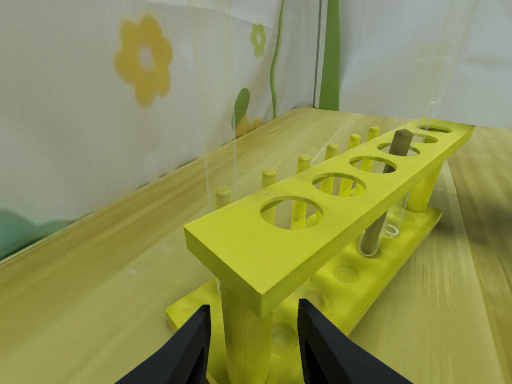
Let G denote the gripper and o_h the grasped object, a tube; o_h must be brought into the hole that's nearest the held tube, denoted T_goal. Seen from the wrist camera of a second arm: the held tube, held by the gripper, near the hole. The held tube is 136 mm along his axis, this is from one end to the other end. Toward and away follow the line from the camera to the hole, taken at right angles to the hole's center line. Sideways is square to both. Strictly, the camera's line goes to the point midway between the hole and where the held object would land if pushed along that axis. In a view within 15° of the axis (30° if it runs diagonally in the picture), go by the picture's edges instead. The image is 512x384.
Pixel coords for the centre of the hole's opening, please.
[433, 128]

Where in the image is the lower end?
[430, 106]

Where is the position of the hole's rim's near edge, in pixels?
[432, 132]

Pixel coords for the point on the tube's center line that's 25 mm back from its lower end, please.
[443, 67]

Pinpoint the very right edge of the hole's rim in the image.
[452, 131]

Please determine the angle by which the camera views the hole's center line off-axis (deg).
77

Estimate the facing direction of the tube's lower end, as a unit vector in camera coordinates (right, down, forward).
[-0.07, 0.91, 0.41]

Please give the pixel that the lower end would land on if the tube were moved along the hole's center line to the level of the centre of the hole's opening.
[423, 127]

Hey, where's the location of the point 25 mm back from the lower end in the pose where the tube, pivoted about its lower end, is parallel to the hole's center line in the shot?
[442, 67]

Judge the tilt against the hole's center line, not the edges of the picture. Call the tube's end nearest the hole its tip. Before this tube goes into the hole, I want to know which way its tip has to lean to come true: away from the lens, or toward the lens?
Away from the lens

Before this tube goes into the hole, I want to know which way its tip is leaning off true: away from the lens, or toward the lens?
Toward the lens

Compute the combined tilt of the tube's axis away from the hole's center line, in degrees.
6
